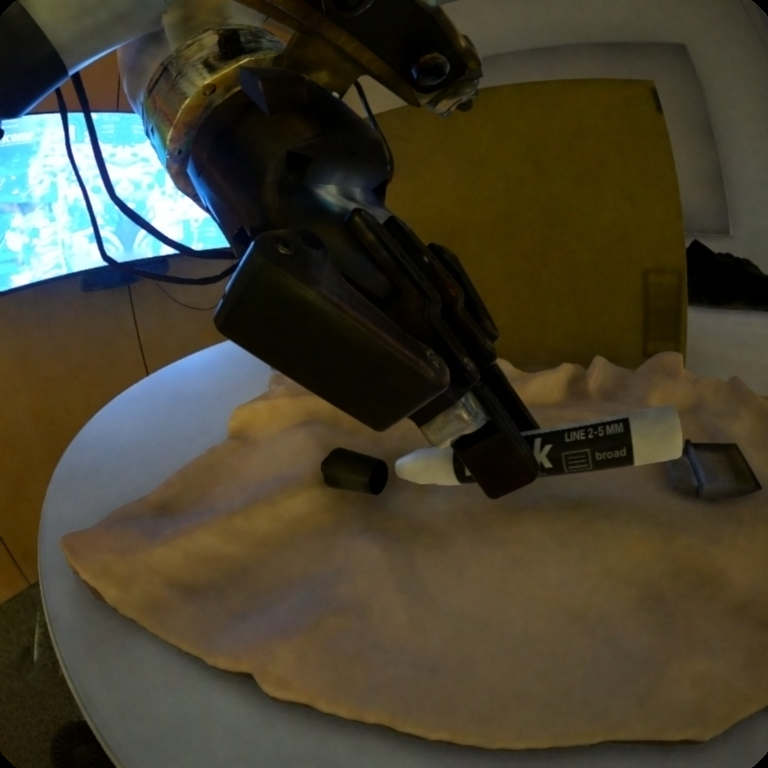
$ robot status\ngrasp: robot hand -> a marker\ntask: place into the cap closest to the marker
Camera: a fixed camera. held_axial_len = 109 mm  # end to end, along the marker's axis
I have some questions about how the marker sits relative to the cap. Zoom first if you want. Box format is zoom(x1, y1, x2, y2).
zoom(330, 400, 460, 530)
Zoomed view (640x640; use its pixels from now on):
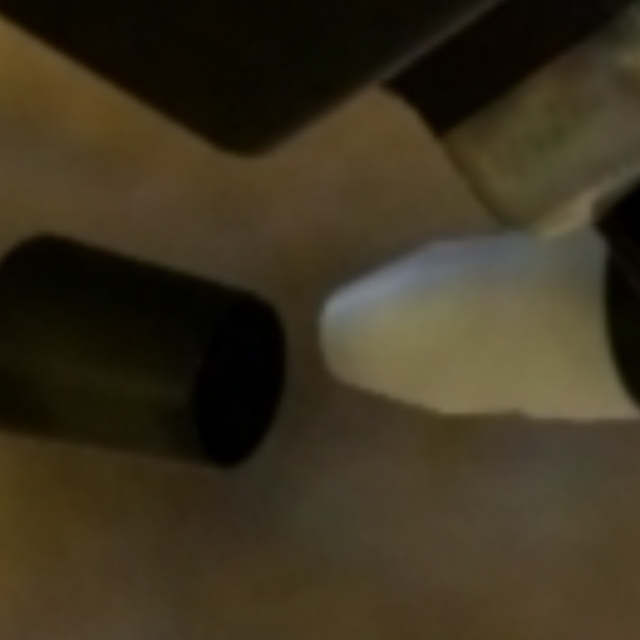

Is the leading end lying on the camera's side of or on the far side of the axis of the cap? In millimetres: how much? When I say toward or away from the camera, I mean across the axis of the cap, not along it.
far side, 5 mm

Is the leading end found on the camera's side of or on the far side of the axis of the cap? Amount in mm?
far side, 5 mm

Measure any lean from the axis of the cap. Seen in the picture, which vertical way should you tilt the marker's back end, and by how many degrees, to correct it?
Down, 13°

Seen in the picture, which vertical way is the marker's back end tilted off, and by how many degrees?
Up, 13°

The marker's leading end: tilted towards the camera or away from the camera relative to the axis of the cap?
away

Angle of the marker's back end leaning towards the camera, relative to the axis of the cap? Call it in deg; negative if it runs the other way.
8

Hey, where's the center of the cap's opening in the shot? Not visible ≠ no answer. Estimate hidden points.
(240, 383)

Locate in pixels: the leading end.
(346, 336)

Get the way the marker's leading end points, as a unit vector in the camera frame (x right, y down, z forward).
[-0.81, 0.19, 0.56]

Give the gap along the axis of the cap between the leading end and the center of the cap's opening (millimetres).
7 mm

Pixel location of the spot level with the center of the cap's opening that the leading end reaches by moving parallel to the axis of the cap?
(281, 323)

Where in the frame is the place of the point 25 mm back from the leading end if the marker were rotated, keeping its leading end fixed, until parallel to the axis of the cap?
(618, 385)
